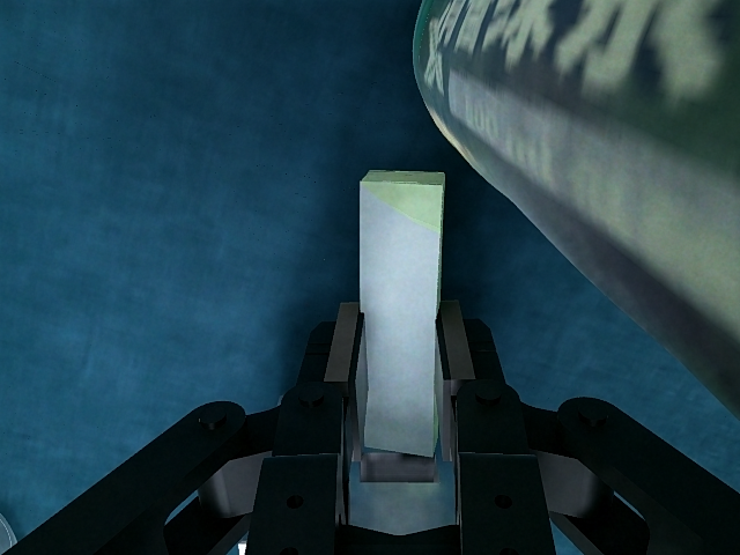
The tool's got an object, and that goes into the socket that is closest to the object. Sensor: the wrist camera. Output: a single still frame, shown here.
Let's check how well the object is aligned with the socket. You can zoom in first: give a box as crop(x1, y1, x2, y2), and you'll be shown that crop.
crop(220, 225, 550, 555)
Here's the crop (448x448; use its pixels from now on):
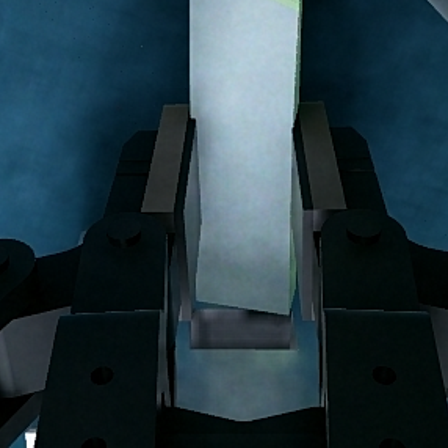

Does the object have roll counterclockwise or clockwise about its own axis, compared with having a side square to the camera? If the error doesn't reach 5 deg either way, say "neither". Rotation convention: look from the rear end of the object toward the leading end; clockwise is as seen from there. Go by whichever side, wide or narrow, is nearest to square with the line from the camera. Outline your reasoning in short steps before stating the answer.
Across its leading end, its midline runs from [201, 287] to [292, 302]
Square to the camera, that would run from [199, 294] to [293, 296]
So it's rolled about 13° clockwise
Answer: clockwise

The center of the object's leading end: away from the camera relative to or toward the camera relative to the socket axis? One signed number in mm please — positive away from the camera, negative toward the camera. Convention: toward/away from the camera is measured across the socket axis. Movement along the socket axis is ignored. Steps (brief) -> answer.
Leading end at [246, 295], socket at [241, 328]
Gap along the axis ≈ 4.4 mm
Pushed straight in, it lands at [246, 312]
Its miss has a component of 16.2 px away from the camera
Scale that way ≈ 3.21 px/mm
Offset = 16.2 / 3.21 = 5.0 mm
Answer: 5.0

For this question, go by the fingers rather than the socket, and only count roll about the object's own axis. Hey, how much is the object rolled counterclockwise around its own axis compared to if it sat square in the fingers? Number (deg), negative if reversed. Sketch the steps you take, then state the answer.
Across its leading end, its midline runs from [201, 287] to [292, 302]
Square in the fingers, that would run from [199, 294] to [293, 296]
So it's rolled about 13° clockwise
Answer: -13

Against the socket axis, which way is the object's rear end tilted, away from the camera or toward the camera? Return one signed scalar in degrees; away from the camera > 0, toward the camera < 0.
0

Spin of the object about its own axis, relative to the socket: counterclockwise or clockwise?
clockwise

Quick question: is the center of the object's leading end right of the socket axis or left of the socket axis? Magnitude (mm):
right, 0.9 mm

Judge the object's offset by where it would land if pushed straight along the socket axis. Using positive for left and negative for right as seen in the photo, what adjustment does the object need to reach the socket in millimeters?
+0.9 mm

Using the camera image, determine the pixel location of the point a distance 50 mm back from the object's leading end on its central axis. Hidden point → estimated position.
[248, 69]

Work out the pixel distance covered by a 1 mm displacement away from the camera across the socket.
3.3

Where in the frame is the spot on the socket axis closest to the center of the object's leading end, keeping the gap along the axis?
[242, 310]
